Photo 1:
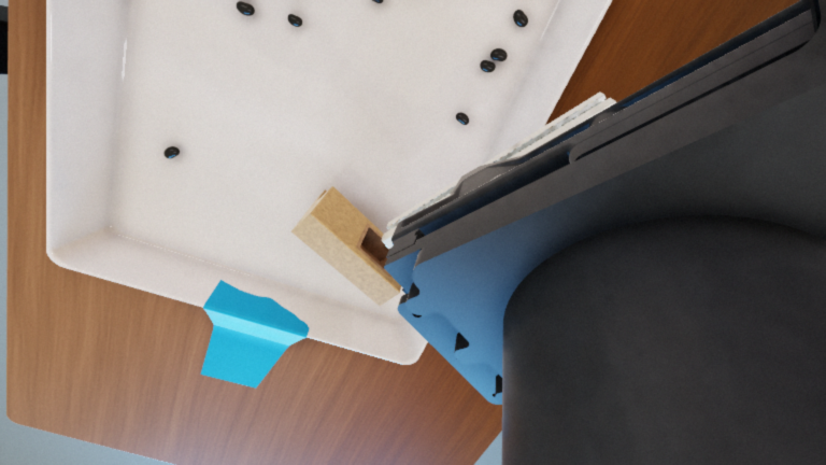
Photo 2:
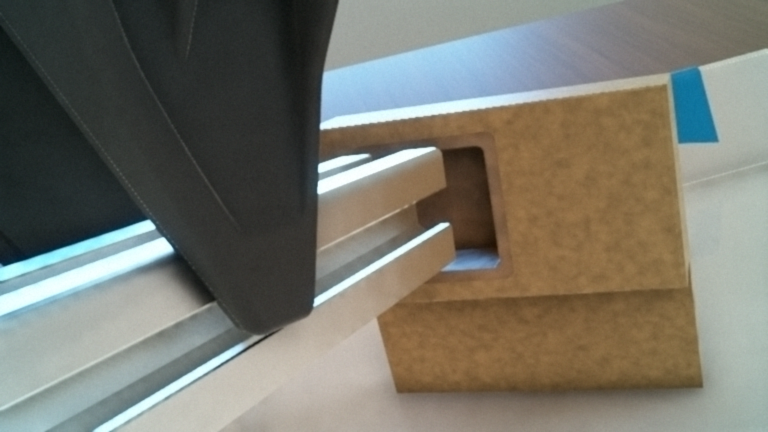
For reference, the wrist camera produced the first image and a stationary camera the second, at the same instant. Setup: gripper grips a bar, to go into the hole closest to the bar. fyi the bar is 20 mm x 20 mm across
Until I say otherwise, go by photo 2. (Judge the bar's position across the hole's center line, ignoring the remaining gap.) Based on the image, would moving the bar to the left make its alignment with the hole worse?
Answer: Yes

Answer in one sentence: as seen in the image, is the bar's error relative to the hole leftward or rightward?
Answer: Its error is leftward.

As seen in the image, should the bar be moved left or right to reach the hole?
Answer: Right

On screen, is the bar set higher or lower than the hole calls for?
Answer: higher

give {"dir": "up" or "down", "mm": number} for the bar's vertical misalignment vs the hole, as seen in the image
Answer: {"dir": "up", "mm": 3.9}

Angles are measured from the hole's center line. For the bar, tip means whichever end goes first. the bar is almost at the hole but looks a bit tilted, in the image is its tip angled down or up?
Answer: its tip is angled down.

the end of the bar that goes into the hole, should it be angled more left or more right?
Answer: left

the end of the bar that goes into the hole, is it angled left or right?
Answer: right
